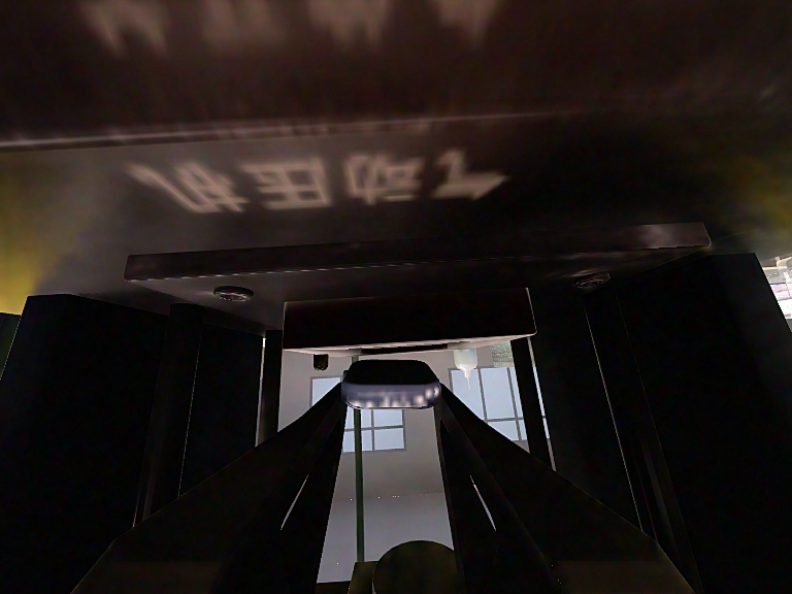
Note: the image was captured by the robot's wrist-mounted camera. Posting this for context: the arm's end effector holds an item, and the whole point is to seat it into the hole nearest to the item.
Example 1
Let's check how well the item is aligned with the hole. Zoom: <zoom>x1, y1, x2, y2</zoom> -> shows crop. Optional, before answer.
<zoom>250, 190, 530, 470</zoom>
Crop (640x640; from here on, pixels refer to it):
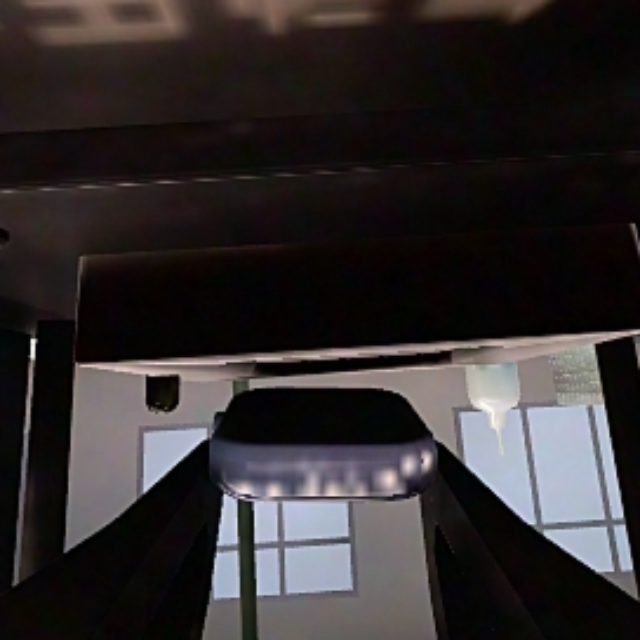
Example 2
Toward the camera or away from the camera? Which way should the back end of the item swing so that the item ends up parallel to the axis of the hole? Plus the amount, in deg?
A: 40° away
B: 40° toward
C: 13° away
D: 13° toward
D
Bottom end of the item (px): [321, 409]
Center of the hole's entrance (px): [357, 364]
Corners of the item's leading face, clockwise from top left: [236, 385], [401, 386], [446, 445], [201, 445]
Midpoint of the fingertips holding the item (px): [322, 465]
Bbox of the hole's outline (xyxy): [208, 344, 517, 377]
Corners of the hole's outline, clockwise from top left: [208, 363], [517, 344], [453, 364], [255, 377]
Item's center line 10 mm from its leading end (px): [320, 461]
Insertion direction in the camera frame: [-0.06, -0.96, 0.26]
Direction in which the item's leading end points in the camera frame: [0.02, -1.00, 0.03]
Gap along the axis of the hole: 8.2 mm
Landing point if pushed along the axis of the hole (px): [319, 366]
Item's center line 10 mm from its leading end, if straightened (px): [324, 464]
